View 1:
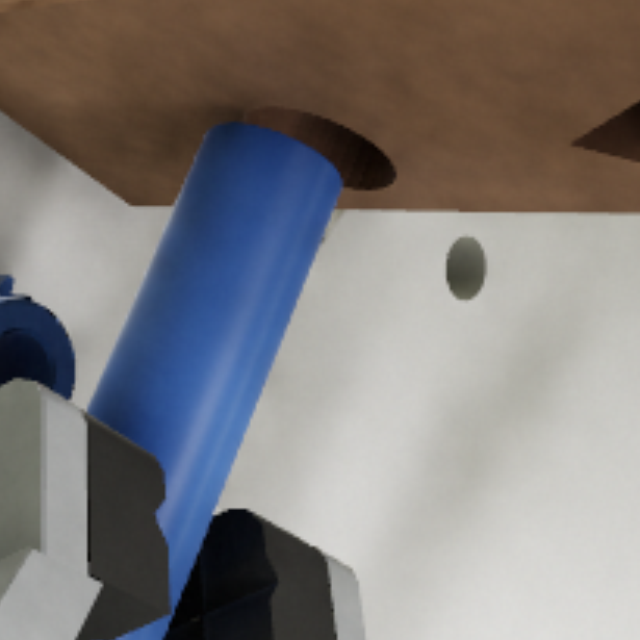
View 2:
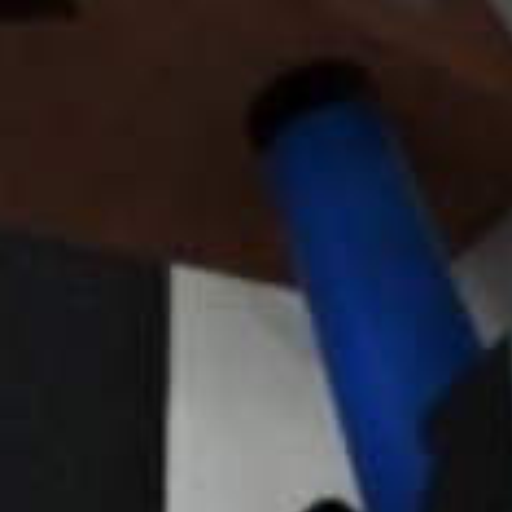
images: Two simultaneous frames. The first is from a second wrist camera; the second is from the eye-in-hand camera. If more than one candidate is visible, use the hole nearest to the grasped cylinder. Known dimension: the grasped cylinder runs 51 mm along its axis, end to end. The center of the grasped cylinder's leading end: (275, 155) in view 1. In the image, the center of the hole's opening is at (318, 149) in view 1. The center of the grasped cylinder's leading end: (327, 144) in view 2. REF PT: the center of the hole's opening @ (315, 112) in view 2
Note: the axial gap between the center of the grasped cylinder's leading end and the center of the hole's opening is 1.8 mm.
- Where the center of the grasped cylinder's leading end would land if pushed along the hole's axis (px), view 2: (323, 132)
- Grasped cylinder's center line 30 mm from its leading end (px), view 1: (160, 433)
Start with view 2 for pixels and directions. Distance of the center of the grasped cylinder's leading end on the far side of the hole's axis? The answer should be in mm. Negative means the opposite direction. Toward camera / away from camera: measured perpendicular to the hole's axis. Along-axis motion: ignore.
+3.9
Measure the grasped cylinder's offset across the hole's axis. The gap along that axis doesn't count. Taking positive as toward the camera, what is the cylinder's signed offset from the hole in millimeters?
-3.9 mm
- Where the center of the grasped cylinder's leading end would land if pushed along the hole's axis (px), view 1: (282, 139)
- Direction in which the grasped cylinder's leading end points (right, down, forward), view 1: [0.36, -0.86, 0.37]
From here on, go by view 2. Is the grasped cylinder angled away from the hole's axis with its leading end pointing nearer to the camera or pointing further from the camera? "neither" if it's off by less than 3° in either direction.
neither
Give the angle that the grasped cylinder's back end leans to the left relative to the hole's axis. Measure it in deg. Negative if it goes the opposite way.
+1
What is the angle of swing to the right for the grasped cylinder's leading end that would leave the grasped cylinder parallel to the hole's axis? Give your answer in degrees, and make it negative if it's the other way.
-1
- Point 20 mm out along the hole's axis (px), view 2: (374, 267)
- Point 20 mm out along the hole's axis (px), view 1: (243, 332)
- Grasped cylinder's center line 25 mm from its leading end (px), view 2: (403, 353)
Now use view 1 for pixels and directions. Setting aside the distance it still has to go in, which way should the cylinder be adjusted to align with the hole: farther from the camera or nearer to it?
Nearer
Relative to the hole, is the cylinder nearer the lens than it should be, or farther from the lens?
Farther
